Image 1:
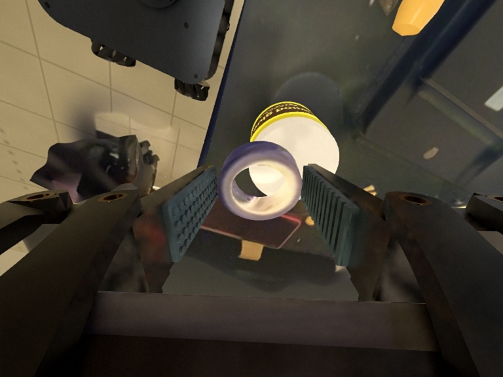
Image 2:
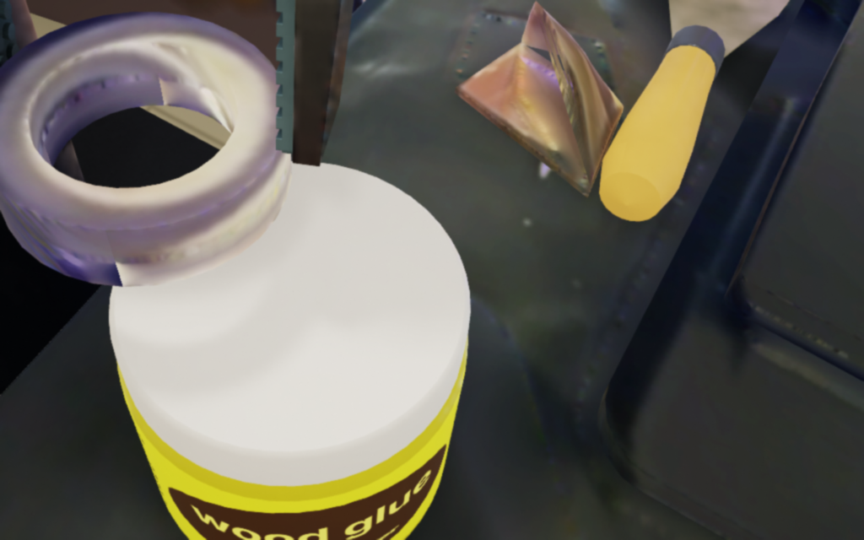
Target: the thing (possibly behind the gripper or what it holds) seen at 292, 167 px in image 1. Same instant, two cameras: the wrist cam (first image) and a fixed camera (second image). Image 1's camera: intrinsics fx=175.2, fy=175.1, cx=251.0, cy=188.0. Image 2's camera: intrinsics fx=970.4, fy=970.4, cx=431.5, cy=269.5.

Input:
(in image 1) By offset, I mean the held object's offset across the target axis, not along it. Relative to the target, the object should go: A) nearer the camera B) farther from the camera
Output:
B
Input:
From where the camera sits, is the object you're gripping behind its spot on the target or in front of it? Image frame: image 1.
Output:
In front
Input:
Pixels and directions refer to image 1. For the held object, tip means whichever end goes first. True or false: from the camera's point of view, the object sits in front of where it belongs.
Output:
True
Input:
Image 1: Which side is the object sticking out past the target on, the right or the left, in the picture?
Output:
left
